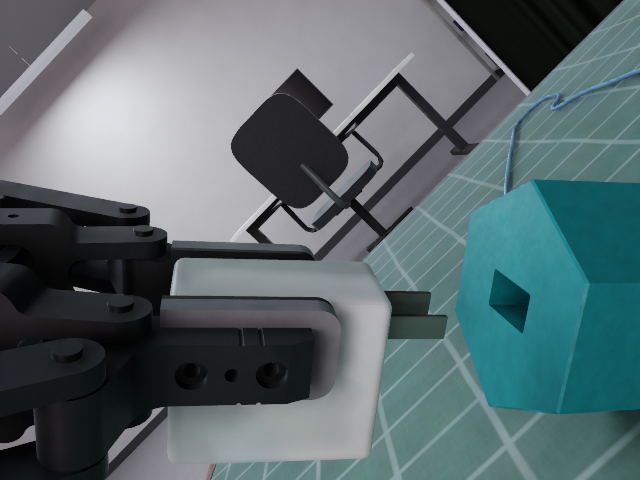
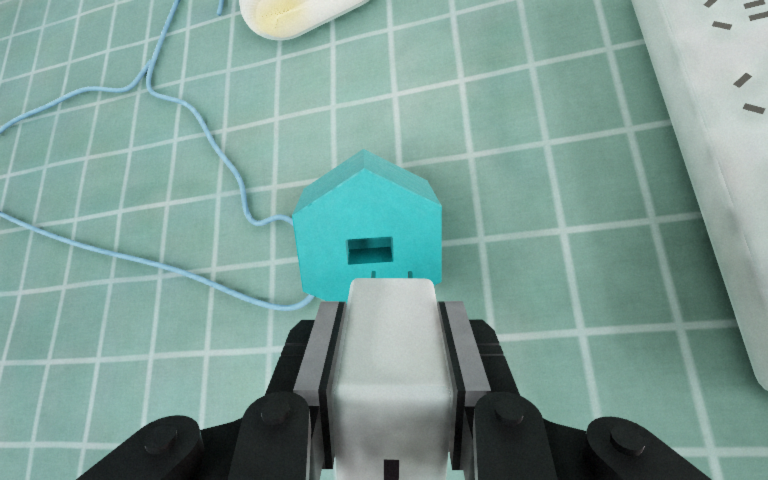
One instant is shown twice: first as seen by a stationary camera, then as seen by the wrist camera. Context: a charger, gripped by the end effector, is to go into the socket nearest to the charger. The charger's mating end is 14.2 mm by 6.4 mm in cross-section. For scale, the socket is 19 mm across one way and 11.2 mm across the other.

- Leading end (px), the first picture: (437, 314)
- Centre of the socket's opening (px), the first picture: (508, 300)
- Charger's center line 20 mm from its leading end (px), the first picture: (360, 313)
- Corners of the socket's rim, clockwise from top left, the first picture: (495, 268), (530, 295), (522, 334), (488, 304)
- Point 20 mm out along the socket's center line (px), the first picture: (440, 301)
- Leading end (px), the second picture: (391, 278)
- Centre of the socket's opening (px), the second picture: (369, 250)
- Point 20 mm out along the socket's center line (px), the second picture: (371, 273)
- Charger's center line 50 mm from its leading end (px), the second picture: (391, 376)
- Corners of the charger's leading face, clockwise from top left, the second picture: (371, 270), (412, 270), (411, 286), (371, 286)
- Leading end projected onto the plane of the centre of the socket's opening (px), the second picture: (387, 250)
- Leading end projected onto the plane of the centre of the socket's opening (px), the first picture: (521, 312)
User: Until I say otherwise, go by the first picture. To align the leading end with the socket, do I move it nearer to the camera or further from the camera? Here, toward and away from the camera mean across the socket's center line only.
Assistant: Further
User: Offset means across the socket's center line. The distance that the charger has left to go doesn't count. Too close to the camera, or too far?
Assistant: Too close.
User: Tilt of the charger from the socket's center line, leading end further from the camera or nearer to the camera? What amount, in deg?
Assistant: Nearer, 4°
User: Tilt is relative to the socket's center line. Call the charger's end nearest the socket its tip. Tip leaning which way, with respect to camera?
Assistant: Toward the camera.
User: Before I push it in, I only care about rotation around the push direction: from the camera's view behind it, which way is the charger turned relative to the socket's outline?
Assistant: Clockwise
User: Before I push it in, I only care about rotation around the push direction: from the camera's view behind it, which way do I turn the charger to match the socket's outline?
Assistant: Counterclockwise
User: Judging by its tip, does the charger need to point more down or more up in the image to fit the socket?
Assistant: up
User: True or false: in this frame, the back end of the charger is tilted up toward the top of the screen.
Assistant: True
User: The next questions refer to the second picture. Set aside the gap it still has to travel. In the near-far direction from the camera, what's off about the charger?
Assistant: It's too far from the camera.
